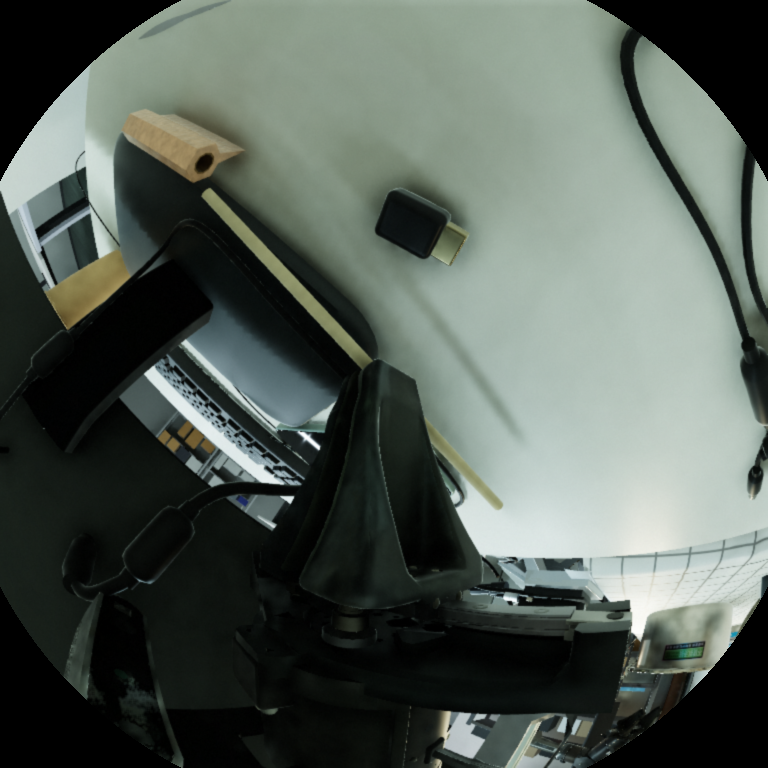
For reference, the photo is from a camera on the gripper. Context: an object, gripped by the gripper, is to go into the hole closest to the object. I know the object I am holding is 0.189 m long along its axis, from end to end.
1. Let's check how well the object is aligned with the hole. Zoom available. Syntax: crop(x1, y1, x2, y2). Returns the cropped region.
crop(120, 120, 270, 270)
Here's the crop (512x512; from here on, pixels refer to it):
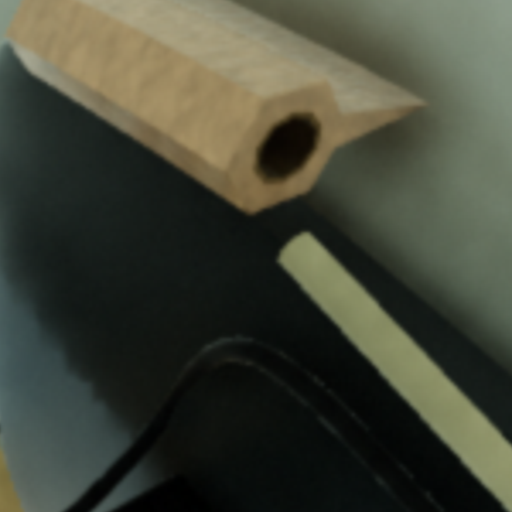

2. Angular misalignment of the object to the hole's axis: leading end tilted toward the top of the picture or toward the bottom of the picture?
Up

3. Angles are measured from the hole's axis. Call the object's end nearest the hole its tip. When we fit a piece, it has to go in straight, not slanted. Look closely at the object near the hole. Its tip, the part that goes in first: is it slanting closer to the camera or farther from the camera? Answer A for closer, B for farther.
A
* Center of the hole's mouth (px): [288, 147]
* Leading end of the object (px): [295, 248]
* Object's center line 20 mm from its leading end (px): [407, 368]
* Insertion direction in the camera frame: [-0.77, -0.62, -0.16]
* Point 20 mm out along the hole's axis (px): [400, 218]
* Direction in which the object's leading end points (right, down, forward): [-0.64, -0.69, -0.34]
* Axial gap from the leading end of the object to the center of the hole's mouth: 11.4 mm
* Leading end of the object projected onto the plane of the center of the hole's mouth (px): [236, 208]
